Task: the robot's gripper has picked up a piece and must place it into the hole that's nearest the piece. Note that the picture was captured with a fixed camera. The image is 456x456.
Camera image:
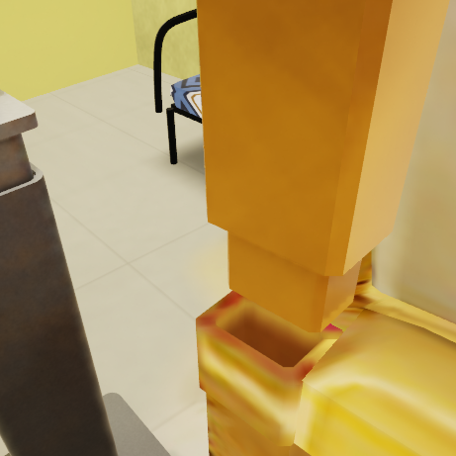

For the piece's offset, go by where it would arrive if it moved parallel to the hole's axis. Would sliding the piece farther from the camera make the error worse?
No
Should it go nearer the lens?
No
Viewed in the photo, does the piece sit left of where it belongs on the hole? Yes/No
No
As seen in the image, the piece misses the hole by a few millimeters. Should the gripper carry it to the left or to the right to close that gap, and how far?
To the left, 4.2 mm
